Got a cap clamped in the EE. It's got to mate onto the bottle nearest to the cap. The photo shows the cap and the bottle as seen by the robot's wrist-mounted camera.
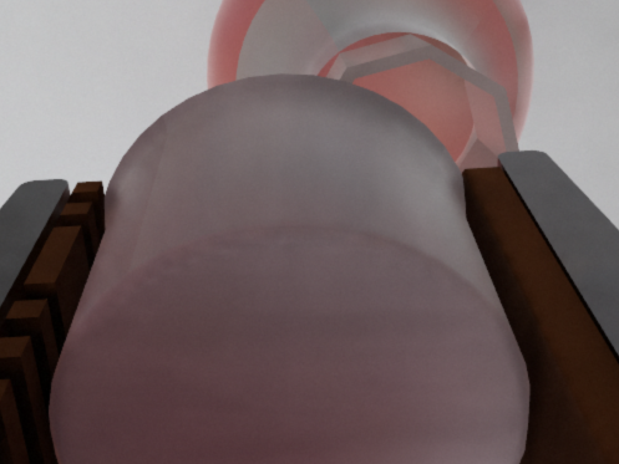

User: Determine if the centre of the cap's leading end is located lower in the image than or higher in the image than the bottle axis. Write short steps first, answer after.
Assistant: Leading end at (287, 252), bottle at (413, 155)
Gap along the axis ≈ 24.5 mm
Pushed straight on, it lands at (291, 185)
Its miss has a component of 29.7 px toward the bottom of the picture
Scale that way ≈ 8.79 px/mm
Offset = 29.7 / 8.79 = 3.4 mm
Answer: Lower
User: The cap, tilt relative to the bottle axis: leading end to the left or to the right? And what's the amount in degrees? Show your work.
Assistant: Leading end at (287, 252)
20 mm back along its center line: (291, 415)
If it were straight, that would be at (282, 352)
The difference has a component of 8.9 px to the right
At about 16.04 px/mm, that's 8.9 / 16.04 = 0.6 mm
Its tail end leans asin(0.6 / 20) = 2° that way, so its leading end points to the left
Answer: Left, 2°
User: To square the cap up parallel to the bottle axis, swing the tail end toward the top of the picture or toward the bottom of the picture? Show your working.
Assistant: Leading end at (287, 252)
20 mm back along its center line: (291, 415)
If it were straight, that would be at (282, 352)
The difference has a component of 66.5 px toward the bottom of the picture
At about 14.76 px/mm, that's 66.5 / 14.76 = 4.5 mm
Its tail end leans asin(4.5 / 20) = 13° that way, so its leading end points toward the top of the picture
Answer: Up
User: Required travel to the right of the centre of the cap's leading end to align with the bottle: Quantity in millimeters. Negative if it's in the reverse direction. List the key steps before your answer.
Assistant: Leading end at (287, 252), bottle at (413, 155)
Gap along the axis ≈ 24.5 mm
Pushed straight on, it lands at (291, 185)
Its miss has a component of 121.4 px to the left
Scale that way ≈ 9.01 px/mm
Offset = 121.4 / 9.01 = 13.5 mm
Answer: 13.5
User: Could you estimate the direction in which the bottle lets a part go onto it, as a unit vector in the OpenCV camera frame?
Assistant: [0.00, -0.23, 0.97]
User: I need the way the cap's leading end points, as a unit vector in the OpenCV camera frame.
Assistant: [-0.02, -0.44, 0.90]
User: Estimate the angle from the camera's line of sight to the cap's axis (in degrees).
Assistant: 31°
